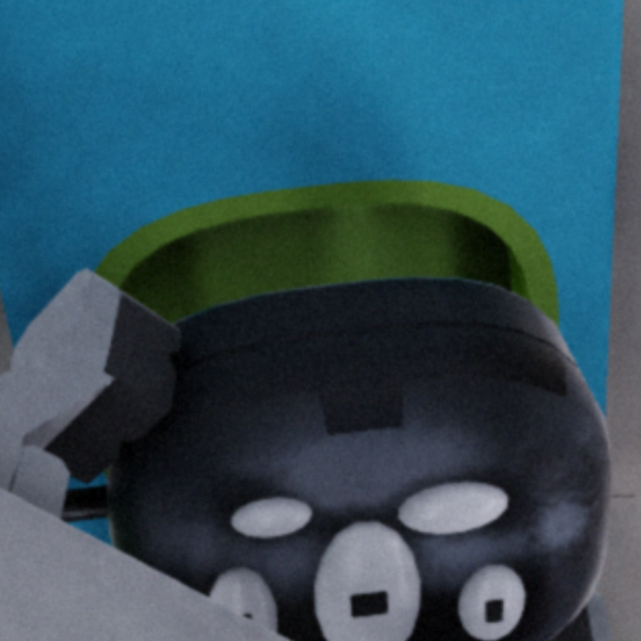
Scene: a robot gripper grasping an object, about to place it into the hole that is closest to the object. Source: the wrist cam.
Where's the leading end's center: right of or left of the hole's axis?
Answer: Right
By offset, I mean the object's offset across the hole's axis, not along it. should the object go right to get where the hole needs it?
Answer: no
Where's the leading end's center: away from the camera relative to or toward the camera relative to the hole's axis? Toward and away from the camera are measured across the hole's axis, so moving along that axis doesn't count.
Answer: Toward
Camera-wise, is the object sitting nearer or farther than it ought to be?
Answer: nearer
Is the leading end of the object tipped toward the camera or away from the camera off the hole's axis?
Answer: Toward
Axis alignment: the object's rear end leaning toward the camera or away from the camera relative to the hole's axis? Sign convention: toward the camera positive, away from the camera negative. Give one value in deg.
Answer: -4.0
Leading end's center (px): (343,438)
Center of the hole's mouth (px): (322,373)
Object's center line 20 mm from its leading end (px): (364,530)
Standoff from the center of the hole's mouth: 20.7 mm
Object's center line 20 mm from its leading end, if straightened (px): (363,521)
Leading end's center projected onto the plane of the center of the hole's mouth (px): (327,368)
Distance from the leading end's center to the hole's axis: 1.3 mm
